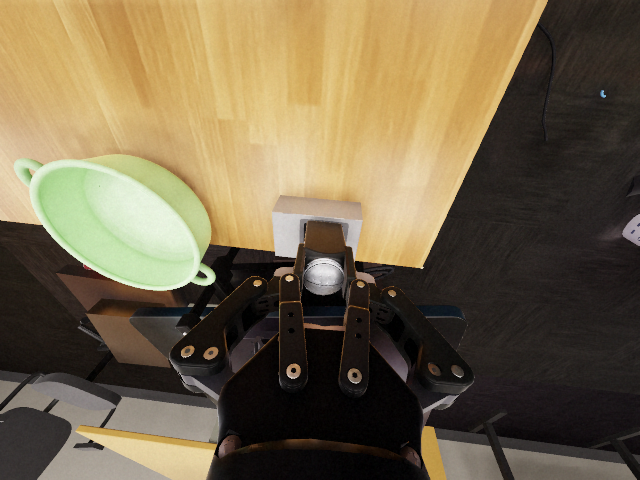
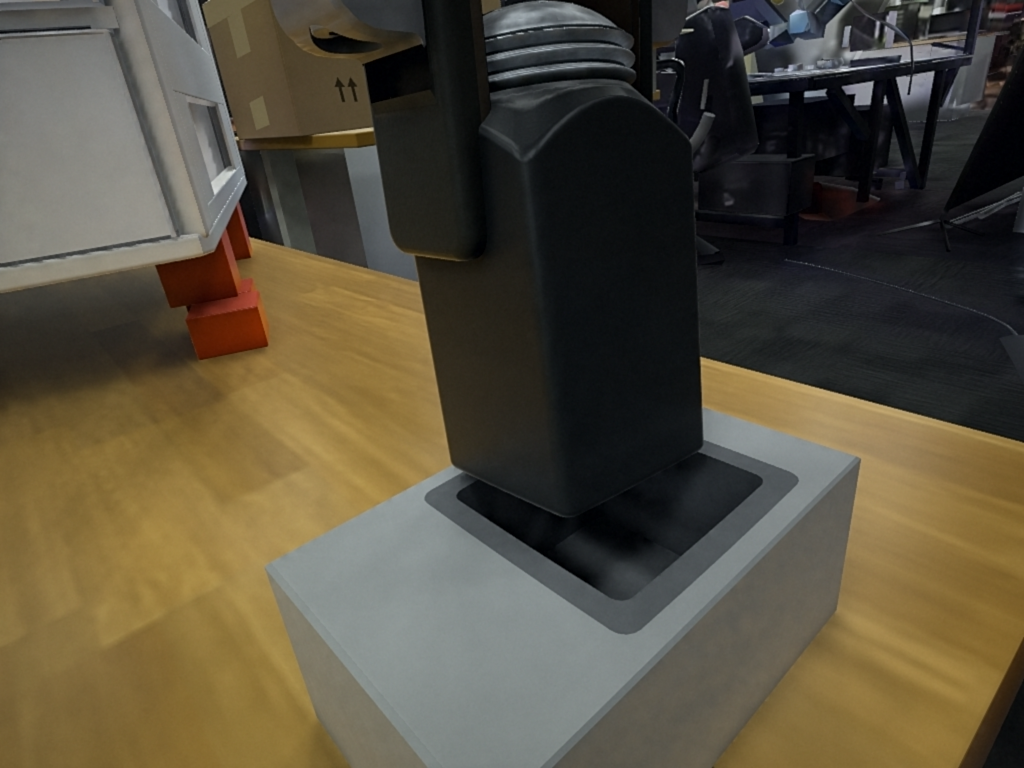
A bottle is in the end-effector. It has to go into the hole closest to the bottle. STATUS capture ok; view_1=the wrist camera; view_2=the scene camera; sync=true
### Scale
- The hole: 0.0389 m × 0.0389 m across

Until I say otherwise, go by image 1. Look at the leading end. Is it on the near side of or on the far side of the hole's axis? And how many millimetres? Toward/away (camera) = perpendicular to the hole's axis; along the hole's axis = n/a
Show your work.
Image 1: leading end at (322, 236), hole at (322, 240)
Image 2: leading end at (573, 457), hole at (605, 487)
Let g be the gap along the axis, d the offset away from image 1's camera, and s the offset to the right in image 1
s ≈ -0.7 mm
In image 1 it looks -3.4 mm out along the axis: 0.6 g + 0.8 d = -3.4
In image 2 it looks 5.3 mm out along the axis: 0.82 g - 0.4 d + 0.41 s = 5.3
Solving: g = 3.5 mm, d = -6.9 mm
Answer: near side, 6.9 mm
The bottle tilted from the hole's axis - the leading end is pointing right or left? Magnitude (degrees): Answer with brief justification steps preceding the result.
Leading end at (322, 236)
50 mm back along its center line: (323, 267)
If it were straight, that would be at (317, 273)
The difference has a component of 4.9 px right
At about 1.26 px/mm, that's 4.9 / 1.26 = 3.9 mm
Its back end leans asin(3.9 / 50) = 4° that way, so its leading end points left
Answer: left, 4°
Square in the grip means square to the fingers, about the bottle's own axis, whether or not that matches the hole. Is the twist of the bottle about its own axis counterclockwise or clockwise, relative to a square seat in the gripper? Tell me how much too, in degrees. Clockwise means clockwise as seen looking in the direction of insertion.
clockwise, 2°
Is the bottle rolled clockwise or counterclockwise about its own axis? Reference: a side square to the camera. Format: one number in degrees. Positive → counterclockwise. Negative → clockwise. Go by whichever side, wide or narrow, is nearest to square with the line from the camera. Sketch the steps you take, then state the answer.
Across its leading end, its midline runs from (305, 235) to (339, 238)
Square to the camera, that would run from (305, 237) to (339, 236)
So it's rolled about 8° clockwise
Answer: -8
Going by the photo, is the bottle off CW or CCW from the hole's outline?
It's off 3° CW.
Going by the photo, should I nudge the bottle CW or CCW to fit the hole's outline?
Nudge it 3° CCW.
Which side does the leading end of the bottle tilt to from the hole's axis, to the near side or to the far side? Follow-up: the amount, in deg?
far side, 8°
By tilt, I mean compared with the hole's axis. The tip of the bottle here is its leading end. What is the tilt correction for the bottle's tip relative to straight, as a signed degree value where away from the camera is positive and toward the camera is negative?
-8°
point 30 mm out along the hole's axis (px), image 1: (320, 260)
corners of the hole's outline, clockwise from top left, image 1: (303, 222), (344, 226), (339, 257), (303, 253)
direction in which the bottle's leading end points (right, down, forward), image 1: [0.00, -0.49, 0.87]
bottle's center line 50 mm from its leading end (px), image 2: (541, 163)
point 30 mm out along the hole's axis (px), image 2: (598, 324)
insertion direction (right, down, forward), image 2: [0.10, 0.90, 0.42]
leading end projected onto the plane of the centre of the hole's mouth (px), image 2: (575, 473)
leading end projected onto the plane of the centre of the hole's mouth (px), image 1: (322, 234)
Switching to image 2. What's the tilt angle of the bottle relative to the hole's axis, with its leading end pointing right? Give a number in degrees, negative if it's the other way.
2
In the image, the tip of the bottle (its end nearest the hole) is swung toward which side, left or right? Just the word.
right
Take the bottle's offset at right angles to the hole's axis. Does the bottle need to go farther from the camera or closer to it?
Closer to the camera, by 4.5 mm.
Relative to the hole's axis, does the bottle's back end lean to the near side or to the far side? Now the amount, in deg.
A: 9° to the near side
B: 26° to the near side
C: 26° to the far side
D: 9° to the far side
D
